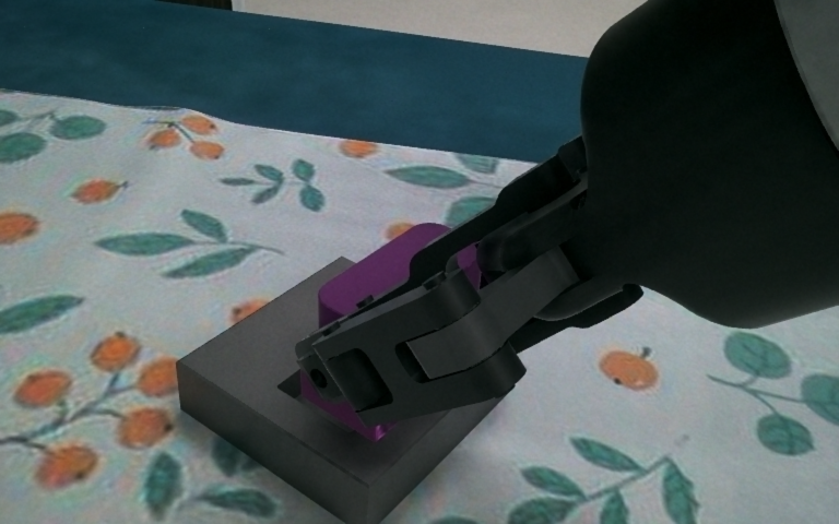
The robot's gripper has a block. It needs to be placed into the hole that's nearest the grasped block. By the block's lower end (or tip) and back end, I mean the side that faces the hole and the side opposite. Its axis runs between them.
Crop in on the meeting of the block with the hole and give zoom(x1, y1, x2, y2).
zoom(130, 44, 610, 524)
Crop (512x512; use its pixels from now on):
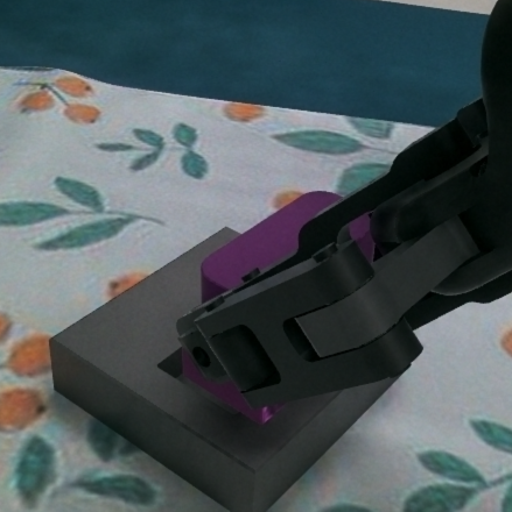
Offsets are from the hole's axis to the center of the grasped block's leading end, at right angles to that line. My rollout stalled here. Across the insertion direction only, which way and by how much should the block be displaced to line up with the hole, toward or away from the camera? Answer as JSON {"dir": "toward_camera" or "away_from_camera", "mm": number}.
{"dir": "away_from_camera", "mm": 20.9}
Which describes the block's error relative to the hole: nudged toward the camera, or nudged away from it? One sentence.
It's nudged toward the camera.
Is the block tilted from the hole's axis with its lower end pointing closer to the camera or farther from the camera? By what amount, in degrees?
0°
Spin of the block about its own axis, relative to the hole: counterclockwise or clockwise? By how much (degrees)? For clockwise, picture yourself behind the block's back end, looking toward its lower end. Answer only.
Clockwise, 2°
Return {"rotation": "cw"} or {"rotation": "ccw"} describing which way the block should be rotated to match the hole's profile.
{"rotation": "ccw"}
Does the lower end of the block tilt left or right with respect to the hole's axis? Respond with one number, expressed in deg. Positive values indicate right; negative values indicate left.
+1
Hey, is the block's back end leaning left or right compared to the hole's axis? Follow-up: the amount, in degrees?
Left, 1°
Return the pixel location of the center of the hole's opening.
(257,339)
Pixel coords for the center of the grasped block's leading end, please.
(287,345)
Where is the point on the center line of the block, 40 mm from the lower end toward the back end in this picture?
(292,244)
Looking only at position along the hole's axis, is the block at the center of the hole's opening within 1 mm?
No
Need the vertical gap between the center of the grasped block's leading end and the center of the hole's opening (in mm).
16.8 mm
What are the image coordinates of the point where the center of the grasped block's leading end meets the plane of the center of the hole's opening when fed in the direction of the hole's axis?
(284,383)
